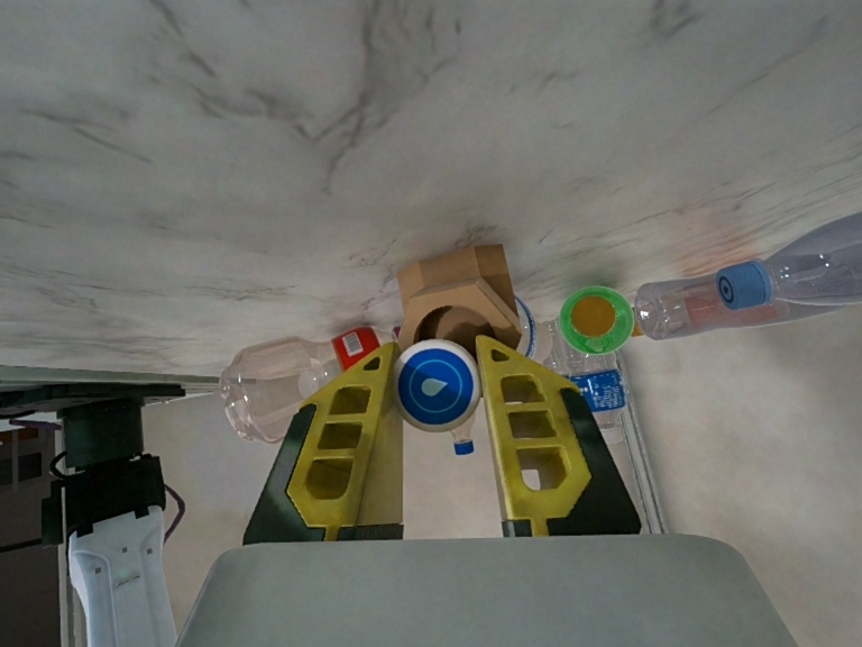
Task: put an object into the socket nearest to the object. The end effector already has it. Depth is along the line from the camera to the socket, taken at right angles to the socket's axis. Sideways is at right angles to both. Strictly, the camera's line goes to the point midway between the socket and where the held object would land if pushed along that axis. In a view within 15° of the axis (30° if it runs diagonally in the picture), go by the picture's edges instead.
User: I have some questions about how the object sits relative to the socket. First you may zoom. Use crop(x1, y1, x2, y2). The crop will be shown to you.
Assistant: crop(340, 290, 550, 500)
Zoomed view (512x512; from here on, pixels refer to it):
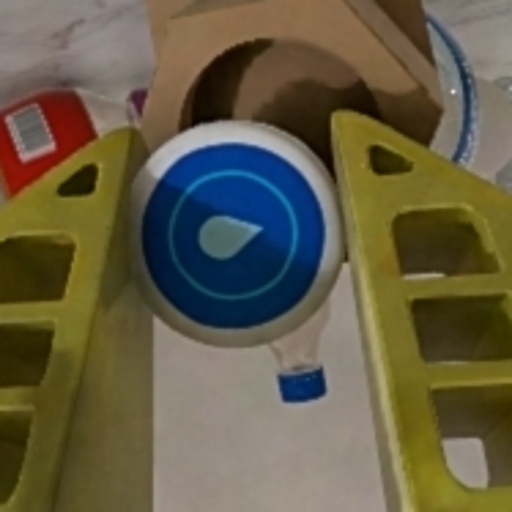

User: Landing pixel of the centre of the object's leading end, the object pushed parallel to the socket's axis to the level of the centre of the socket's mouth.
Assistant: (249, 200)

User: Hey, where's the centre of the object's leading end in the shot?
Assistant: (238, 224)

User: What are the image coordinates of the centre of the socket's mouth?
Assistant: (279, 139)

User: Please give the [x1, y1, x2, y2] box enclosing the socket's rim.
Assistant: [178, 37, 384, 235]

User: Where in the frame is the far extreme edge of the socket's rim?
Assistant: (240, 226)

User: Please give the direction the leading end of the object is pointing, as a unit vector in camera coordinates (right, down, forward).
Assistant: [0.07, 0.07, 0.99]

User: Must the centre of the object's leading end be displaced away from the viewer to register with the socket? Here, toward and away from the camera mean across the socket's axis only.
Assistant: no

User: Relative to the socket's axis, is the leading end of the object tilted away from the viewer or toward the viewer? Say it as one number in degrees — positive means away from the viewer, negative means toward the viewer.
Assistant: 18.9

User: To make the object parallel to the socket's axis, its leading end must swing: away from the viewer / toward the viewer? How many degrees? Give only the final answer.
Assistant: 18.9° toward

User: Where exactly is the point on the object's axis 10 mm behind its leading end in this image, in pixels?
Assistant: (234, 231)

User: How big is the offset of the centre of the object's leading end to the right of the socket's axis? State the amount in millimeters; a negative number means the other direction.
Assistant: 0
